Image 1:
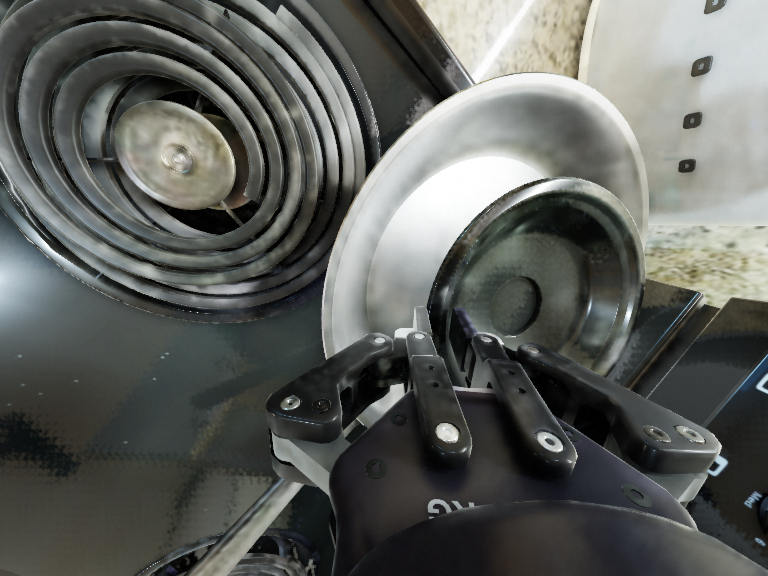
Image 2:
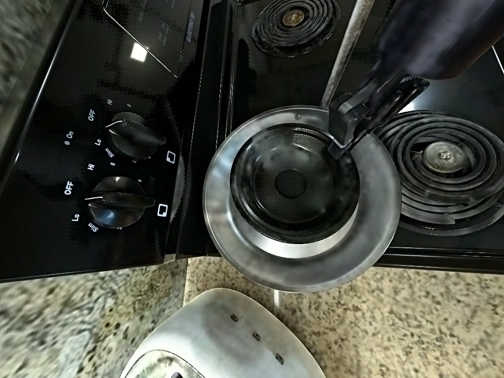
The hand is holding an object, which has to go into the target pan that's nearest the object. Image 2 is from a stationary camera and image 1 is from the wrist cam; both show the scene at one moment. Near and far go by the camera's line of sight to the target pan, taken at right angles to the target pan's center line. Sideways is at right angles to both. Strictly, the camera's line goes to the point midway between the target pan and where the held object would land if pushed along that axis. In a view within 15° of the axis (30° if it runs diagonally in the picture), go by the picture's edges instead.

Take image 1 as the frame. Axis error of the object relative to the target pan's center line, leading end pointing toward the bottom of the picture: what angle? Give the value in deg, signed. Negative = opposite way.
2
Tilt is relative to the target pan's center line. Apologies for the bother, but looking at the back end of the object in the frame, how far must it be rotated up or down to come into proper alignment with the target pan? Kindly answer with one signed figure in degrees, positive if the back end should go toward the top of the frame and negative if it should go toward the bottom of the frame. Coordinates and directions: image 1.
-2°
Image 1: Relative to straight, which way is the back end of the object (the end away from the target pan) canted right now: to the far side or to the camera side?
Camera side
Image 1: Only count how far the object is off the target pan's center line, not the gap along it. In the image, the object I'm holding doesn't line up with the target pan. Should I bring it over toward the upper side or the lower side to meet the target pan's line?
upper
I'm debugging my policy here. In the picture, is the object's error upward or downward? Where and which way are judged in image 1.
Downward
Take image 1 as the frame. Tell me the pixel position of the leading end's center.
[512, 305]
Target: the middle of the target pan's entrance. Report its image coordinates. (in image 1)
[511, 301]
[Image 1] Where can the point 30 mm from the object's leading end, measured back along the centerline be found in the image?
[541, 318]
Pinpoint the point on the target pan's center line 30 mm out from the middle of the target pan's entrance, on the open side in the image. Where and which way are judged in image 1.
[542, 317]
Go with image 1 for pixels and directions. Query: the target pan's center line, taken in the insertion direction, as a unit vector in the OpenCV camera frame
[-0.34, -0.33, 0.88]
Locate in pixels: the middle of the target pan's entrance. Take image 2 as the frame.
[289, 186]
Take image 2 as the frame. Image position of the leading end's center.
[290, 184]
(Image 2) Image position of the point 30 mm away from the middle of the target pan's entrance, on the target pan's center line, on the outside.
[288, 180]
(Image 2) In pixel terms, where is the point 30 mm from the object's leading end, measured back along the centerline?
[291, 178]
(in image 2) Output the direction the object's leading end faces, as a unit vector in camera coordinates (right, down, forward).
[0.14, 0.25, 0.96]
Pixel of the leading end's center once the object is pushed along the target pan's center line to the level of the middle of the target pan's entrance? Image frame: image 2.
[290, 184]
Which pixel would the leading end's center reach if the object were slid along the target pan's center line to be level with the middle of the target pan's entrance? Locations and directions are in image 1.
[508, 303]
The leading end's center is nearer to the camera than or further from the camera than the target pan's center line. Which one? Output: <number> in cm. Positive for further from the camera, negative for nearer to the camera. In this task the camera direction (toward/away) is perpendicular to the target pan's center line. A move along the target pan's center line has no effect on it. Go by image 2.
0.2
